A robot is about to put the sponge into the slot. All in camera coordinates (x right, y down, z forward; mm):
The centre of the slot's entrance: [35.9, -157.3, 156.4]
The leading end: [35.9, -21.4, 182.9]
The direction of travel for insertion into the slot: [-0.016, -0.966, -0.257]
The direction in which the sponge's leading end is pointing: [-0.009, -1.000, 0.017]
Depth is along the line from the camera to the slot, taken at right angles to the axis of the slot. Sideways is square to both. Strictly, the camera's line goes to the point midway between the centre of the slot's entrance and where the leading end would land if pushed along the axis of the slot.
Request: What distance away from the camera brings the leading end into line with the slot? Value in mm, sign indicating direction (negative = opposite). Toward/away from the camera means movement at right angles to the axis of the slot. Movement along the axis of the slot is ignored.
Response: 9.6

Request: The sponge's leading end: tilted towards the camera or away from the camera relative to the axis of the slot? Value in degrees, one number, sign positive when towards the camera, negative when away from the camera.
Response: -16

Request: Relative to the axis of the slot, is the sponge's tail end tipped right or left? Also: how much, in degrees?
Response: right, 3°

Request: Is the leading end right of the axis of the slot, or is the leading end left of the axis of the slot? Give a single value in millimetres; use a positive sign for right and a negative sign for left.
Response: -0.4
